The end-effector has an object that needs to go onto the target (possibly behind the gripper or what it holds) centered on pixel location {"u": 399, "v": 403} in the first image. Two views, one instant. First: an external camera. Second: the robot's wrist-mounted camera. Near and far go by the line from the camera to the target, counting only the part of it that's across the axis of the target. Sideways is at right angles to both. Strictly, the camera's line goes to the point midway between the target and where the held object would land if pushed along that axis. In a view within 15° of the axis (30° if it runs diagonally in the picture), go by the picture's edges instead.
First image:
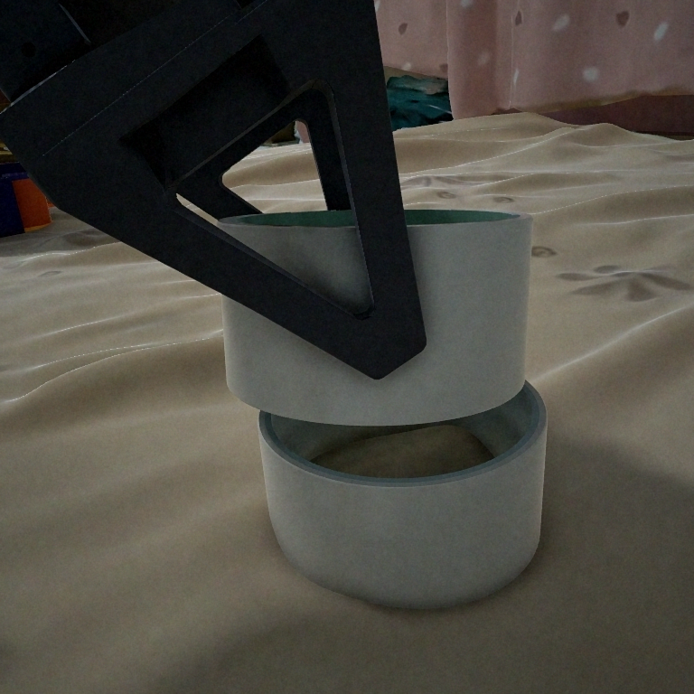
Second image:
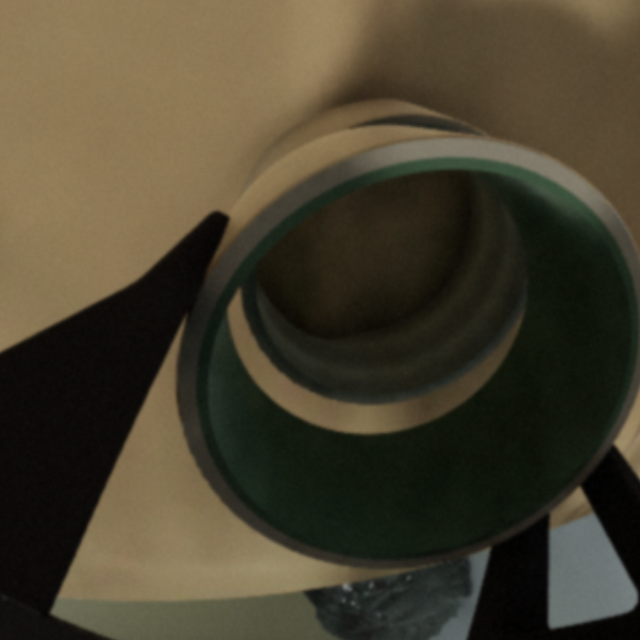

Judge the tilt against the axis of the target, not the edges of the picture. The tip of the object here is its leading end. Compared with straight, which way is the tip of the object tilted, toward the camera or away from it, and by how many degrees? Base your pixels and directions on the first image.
Toward the camera, 9°
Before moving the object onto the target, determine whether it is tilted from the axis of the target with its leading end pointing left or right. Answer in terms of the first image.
left
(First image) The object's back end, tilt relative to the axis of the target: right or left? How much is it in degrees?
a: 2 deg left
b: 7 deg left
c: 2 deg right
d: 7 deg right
c
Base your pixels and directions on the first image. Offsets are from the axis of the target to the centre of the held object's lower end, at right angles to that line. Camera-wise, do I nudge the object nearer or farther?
nearer
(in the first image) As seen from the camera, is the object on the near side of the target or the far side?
far
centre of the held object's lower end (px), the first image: (374, 373)
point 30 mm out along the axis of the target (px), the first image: (396, 309)
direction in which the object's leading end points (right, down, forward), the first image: [0.02, 0.97, 0.25]
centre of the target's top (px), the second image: (404, 275)
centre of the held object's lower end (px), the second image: (385, 303)
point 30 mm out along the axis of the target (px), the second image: (449, 332)
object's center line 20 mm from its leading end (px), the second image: (405, 336)
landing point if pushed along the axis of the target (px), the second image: (375, 289)
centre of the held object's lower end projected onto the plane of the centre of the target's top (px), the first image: (375, 398)
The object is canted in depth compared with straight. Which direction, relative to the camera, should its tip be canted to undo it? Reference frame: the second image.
Toward the camera
